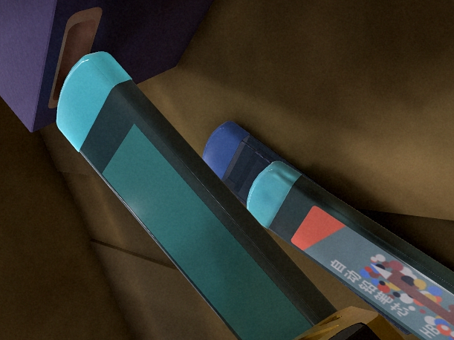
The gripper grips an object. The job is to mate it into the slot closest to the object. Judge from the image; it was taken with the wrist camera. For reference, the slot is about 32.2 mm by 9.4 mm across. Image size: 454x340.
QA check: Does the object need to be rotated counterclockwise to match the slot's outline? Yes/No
Yes

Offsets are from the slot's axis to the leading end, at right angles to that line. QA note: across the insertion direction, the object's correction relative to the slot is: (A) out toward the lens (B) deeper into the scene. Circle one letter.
B

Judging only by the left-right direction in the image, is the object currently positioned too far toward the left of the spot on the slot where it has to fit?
Yes

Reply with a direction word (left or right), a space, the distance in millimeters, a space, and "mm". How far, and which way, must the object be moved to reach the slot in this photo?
right 4 mm

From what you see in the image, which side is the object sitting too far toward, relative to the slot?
The left
